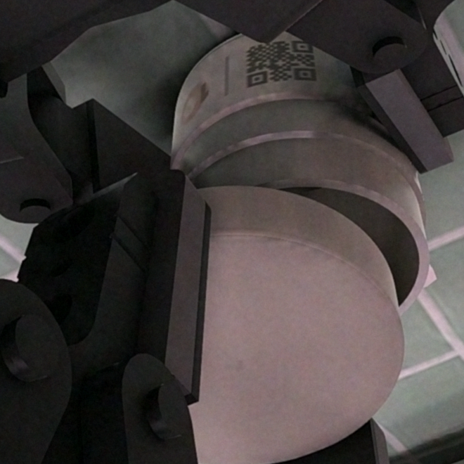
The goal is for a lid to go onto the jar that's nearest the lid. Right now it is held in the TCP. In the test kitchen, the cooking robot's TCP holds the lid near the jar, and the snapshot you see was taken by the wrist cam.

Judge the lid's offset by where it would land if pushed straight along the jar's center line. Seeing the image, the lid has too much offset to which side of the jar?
The left

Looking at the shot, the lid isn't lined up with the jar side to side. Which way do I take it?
Right

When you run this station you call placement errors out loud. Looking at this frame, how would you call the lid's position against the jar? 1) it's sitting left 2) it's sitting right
1

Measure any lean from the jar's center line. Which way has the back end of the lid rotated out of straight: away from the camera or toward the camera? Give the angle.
Toward the camera, 7°

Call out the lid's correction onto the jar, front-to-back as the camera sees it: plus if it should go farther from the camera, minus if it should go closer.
+0.9 mm
